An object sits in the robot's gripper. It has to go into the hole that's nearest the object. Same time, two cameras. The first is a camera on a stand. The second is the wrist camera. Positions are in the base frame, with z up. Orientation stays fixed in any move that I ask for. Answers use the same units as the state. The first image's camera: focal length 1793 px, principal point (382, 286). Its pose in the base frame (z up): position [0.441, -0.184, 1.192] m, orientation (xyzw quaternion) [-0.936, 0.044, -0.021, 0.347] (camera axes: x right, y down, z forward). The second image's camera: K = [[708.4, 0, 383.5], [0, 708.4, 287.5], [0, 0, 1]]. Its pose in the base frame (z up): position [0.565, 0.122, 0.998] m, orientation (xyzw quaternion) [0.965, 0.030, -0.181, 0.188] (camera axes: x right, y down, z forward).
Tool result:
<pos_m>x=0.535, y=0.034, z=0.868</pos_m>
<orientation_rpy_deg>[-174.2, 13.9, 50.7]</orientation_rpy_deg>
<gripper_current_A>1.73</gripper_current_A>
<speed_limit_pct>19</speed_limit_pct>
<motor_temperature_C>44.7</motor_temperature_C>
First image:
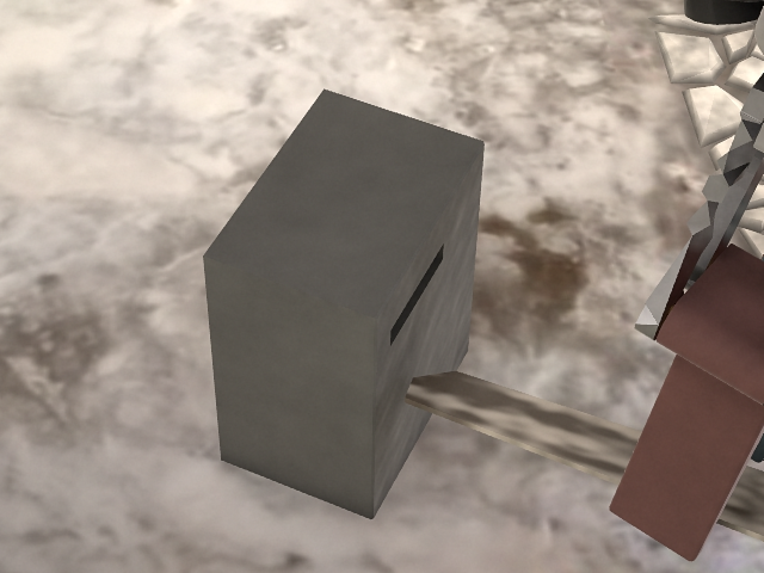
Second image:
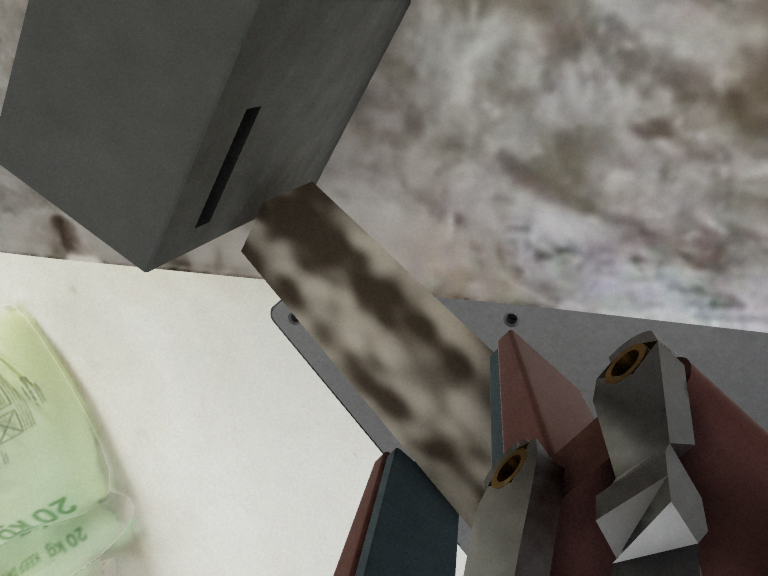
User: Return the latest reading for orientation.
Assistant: [-174.2, 13.9, 50.7]
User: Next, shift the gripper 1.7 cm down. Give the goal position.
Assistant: x=0.535, y=0.034, z=0.851
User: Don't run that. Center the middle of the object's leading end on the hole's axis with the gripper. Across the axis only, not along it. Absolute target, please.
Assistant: x=0.541, y=0.044, z=0.885
